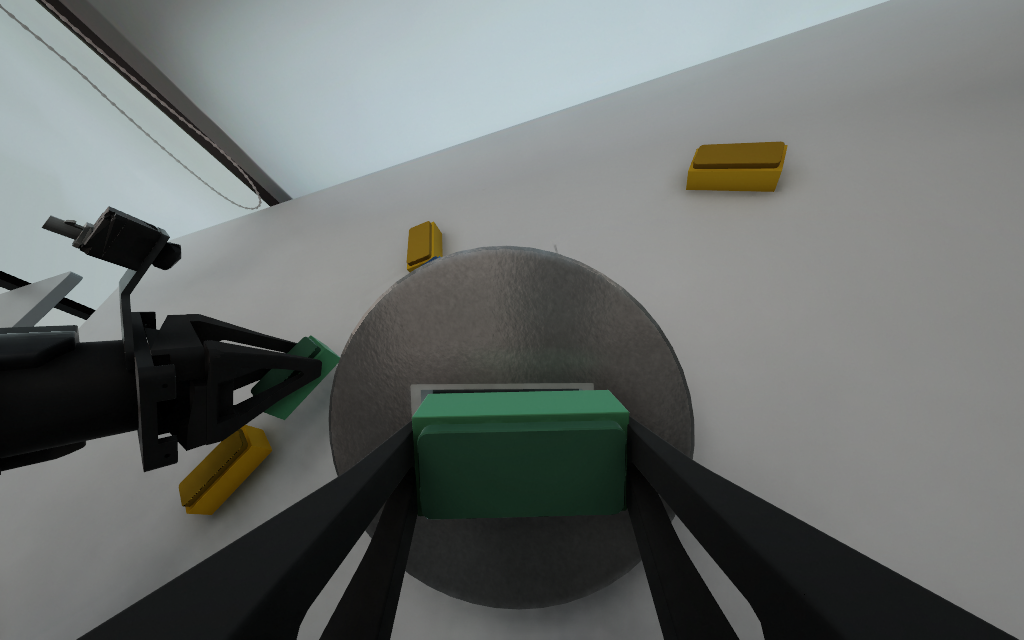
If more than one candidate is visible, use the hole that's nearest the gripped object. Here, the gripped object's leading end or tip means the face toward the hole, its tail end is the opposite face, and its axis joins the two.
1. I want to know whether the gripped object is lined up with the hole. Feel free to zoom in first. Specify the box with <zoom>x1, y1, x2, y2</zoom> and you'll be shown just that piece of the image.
<zoom>340, 250, 670, 580</zoom>
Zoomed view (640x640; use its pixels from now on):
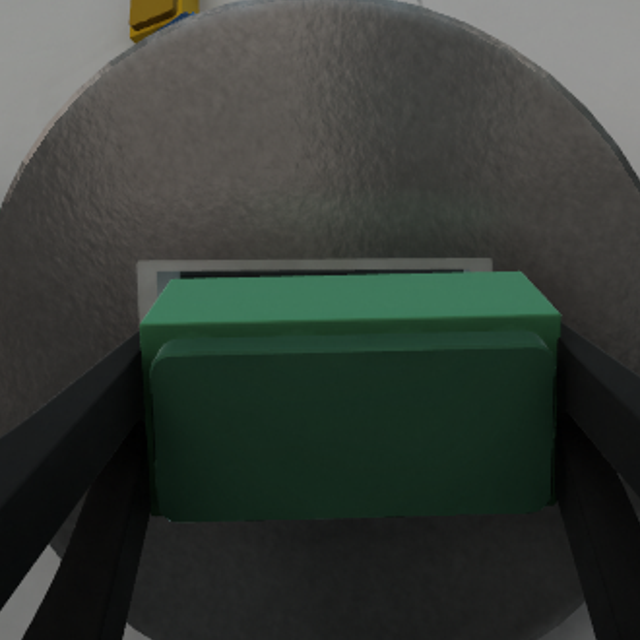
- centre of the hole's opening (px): [312, 352]
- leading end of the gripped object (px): [348, 357]
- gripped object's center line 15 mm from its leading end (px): [351, 402]
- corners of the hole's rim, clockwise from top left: [156, 271], [470, 269], [474, 437], [163, 431]
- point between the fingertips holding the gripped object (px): [349, 349]
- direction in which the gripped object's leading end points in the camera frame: [-0.02, -0.12, 0.99]
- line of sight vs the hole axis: 23 deg
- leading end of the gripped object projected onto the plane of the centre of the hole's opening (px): [354, 324]
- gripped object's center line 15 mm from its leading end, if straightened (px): [340, 394]

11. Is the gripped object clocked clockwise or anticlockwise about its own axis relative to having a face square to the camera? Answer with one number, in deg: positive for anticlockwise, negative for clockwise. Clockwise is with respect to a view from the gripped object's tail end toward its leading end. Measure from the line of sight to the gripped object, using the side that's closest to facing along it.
-3

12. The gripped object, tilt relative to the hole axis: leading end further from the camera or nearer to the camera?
nearer

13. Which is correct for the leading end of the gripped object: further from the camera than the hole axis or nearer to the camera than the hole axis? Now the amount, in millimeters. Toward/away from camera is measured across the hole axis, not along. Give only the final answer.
nearer, 8.6 mm

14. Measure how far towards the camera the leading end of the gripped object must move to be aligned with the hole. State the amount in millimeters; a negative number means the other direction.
-8.6

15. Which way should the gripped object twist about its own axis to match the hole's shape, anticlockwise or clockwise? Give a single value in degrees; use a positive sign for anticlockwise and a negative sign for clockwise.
1

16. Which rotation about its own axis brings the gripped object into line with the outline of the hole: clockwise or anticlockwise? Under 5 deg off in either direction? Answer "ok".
ok
